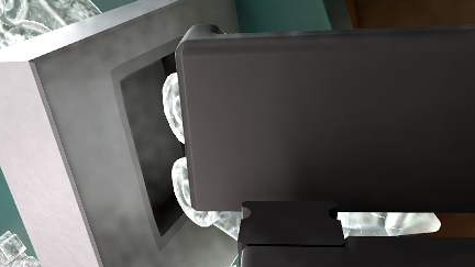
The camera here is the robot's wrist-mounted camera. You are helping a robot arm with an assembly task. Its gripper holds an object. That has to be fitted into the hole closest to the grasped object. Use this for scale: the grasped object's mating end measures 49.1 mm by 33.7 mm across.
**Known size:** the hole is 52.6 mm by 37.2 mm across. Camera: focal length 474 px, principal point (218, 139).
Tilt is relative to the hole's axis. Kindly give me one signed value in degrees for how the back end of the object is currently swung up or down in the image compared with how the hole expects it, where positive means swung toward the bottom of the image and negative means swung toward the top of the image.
+14°

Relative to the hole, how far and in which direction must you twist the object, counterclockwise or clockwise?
Twist it 3° counterclockwise.

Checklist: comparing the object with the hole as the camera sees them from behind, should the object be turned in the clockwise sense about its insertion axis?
No

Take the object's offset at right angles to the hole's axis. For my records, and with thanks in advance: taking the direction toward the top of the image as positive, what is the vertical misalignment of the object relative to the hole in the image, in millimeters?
+4.2 mm

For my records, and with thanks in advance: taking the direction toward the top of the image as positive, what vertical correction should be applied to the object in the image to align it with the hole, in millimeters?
-4.2 mm

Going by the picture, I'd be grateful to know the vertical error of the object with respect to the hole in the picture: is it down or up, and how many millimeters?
Up, 4.2 mm

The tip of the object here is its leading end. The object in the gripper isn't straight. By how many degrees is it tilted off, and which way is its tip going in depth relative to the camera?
18°, tip away from the camera

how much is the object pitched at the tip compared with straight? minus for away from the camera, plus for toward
-18°

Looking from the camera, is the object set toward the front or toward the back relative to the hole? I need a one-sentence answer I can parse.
It is set toward the back.

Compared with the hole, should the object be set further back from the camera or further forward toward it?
Further forward
